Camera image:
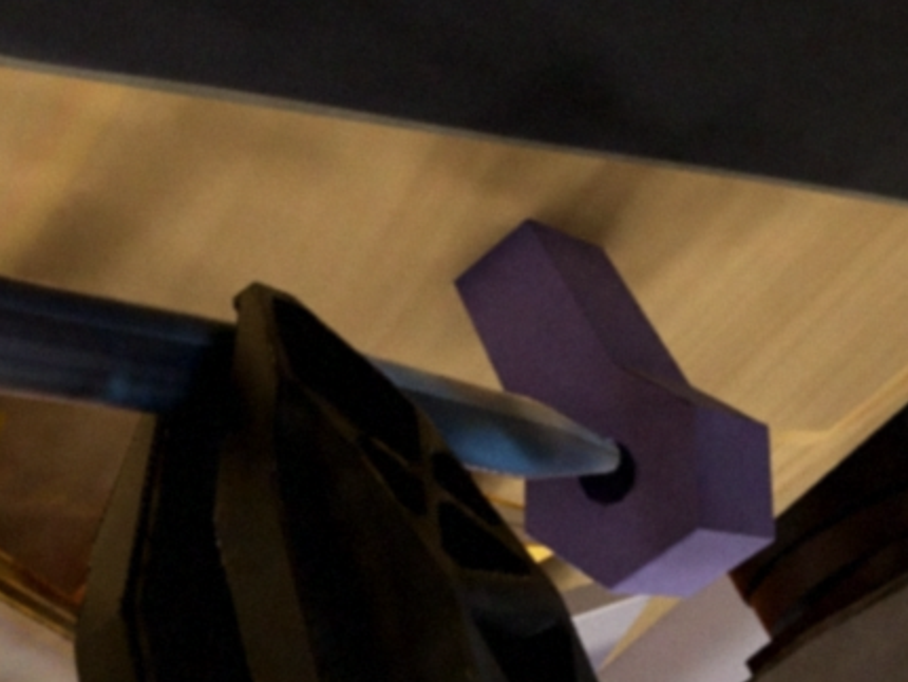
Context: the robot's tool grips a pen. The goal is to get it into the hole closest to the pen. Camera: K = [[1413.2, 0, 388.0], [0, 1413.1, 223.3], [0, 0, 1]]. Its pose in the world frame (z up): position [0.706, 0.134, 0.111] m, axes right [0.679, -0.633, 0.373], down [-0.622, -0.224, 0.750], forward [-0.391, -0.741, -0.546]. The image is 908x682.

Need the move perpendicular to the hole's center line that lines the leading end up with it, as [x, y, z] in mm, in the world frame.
[-4.8, 0.0, -1.6]
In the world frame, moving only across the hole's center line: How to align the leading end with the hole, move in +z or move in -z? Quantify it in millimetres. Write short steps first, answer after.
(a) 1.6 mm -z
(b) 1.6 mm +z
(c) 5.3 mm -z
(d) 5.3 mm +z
Move down in the image ≈ 2.1 mm, along [-0.68, 0.00, 0.74]
Move away from the camera ≈ 4.7 mm, along [-0.74, 0.00, -0.68]
z: 2.1 × 0.74 + 4.7 × -0.68 = -1.6 mm
So: a
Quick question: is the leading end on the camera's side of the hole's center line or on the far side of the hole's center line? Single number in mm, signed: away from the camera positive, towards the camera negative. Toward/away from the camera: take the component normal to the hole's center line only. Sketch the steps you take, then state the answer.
Leading end at (607, 456), hole at (606, 472)
Gap along the axis ≈ 8.2 mm
Pushed straight in, it lands at (638, 463)
Its miss has a component of 29.5 px towards the camera
Scale that way ≈ 6.34 px/mm
Offset = 29.5 / 6.34 = 4.7 mm
So: -4.7
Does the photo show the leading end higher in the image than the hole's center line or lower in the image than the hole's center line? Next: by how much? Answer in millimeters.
2.1 mm higher
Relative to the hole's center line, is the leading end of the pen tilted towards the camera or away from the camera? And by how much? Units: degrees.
1° towards
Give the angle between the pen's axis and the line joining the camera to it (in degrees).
32
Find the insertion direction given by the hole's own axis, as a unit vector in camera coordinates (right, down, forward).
[0.63, 0.22, 0.74]
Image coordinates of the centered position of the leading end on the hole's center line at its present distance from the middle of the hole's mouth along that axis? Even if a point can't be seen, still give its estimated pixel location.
(575, 466)
